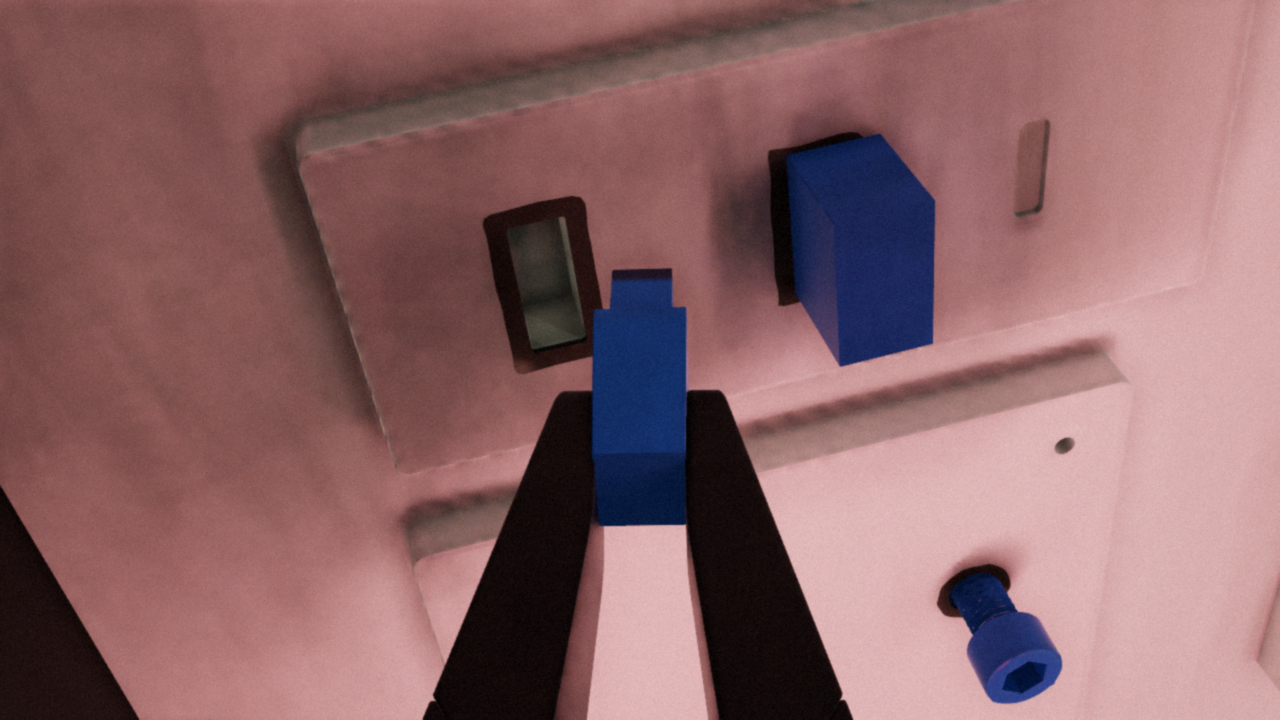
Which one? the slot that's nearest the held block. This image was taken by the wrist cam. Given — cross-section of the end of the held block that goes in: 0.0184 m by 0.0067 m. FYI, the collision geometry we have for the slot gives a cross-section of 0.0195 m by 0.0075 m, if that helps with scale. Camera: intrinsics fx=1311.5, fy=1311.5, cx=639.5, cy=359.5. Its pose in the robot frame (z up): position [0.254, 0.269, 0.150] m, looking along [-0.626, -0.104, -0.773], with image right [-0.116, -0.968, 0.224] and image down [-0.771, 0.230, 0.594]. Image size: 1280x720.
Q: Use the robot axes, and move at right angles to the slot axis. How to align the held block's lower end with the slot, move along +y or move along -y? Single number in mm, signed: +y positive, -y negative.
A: 9
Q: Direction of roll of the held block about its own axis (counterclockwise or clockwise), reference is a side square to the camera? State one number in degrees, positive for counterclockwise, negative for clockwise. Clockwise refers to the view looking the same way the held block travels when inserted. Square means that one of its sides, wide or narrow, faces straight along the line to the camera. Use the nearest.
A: 4
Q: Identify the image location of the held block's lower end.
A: [645, 336]
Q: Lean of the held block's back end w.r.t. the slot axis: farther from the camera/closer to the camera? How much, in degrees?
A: closer, 4°
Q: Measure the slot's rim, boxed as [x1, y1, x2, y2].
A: [504, 215, 588, 354]
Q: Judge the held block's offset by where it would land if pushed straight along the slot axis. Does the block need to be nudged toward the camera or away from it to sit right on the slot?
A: Away from it
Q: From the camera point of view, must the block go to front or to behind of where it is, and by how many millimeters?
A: To behind, 1 mm
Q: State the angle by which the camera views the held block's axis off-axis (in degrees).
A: 36°
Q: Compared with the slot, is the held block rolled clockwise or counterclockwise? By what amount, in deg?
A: clockwise, 4°
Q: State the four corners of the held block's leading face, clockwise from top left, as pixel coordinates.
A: [612, 269], [672, 268], [677, 398], [621, 400]
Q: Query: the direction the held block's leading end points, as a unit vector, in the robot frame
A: [-0.04, -0.24, -0.97]
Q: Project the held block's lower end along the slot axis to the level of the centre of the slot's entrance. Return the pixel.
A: [615, 259]
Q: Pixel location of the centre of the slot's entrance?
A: [548, 287]
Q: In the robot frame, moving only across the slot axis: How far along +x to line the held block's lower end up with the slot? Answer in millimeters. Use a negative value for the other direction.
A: -2
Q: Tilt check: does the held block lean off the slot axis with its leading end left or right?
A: right
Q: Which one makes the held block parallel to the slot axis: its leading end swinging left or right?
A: left
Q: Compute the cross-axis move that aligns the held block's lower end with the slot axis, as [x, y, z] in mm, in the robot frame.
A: [-1.9, 8.9, 0.0]
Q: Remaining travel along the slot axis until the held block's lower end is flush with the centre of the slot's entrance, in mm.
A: 17 mm
